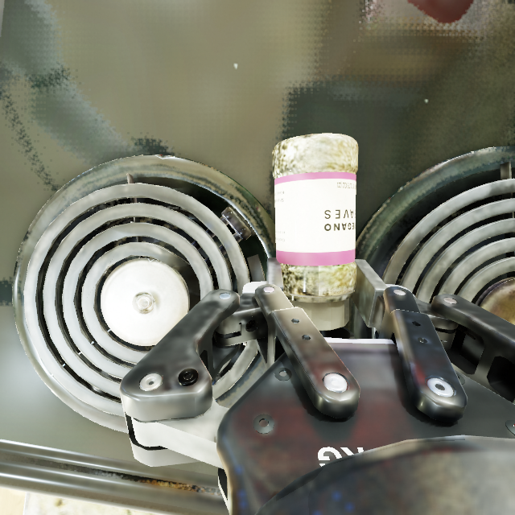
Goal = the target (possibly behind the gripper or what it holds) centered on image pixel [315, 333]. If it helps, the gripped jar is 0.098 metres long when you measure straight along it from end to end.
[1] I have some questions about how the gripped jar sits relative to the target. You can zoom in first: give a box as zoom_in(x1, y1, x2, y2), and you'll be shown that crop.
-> zoom_in(170, 130, 450, 410)
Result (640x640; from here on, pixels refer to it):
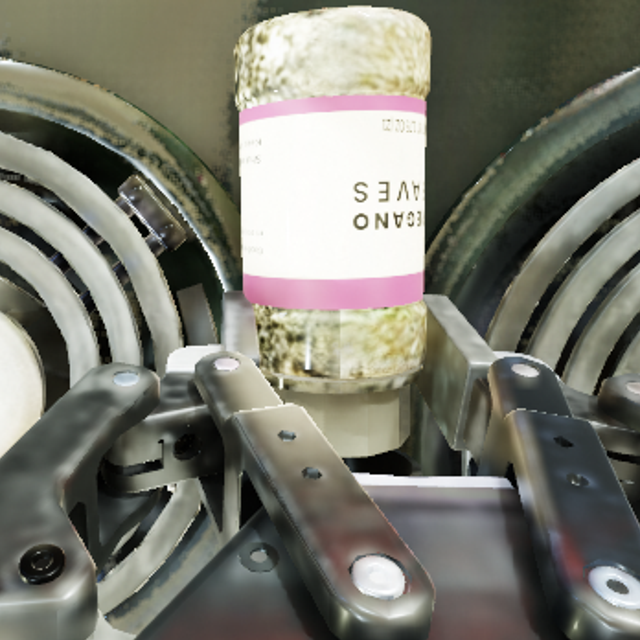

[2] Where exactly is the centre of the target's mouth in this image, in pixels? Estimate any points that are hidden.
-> [331, 463]

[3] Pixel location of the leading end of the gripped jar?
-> [331, 429]

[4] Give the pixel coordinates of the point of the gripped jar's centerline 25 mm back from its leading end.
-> [331, 334]

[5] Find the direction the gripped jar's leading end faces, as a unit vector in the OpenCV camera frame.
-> [0.03, 0.99, 0.13]

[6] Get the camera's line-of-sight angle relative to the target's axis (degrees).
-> 71.3

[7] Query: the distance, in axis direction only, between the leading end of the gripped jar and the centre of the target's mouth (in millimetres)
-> 8.7

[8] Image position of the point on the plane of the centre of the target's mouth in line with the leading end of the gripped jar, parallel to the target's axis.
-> [332, 463]

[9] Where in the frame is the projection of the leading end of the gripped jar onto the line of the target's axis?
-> [331, 429]

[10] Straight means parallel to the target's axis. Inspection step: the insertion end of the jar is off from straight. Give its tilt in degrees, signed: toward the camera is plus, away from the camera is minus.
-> -3.5°

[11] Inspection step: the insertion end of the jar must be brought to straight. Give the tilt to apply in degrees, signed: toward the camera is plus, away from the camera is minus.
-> 3.5°

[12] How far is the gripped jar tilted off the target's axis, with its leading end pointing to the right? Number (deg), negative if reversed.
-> -0.9

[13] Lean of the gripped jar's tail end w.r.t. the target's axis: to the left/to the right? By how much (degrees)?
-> 0.9 degrees right

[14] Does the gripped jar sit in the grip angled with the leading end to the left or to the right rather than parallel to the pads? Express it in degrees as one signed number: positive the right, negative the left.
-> +3.2

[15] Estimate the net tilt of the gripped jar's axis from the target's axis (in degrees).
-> 3.6
